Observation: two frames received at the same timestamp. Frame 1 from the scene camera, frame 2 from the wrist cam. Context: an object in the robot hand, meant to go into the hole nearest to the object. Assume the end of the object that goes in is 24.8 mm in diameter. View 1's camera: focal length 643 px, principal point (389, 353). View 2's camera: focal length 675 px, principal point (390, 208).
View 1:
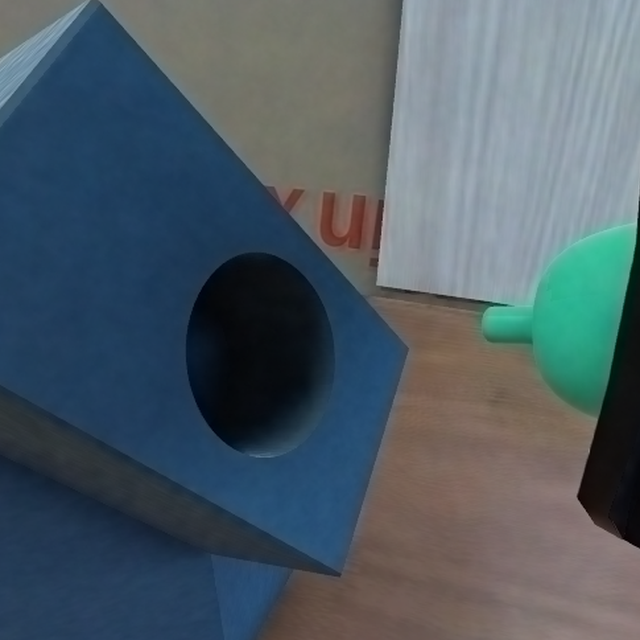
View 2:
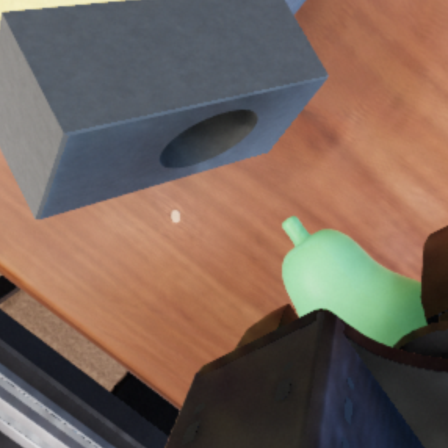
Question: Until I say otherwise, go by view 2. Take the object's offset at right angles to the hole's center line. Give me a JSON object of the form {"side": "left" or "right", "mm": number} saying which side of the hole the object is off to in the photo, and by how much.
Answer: {"side": "right", "mm": 7.5}
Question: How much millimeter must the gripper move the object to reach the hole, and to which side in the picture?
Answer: 7.5 mm to the left
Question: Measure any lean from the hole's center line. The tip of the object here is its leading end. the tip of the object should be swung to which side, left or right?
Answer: right
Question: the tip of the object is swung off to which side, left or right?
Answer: left
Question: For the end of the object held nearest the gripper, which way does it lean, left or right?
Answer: right
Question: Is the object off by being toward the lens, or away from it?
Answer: Toward the lens, 1.9 mm.
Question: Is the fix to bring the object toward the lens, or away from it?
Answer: Away from the lens, 1.9 mm.
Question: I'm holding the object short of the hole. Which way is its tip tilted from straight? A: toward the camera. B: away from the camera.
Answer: A
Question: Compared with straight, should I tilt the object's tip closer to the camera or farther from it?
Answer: Farther from the camera.
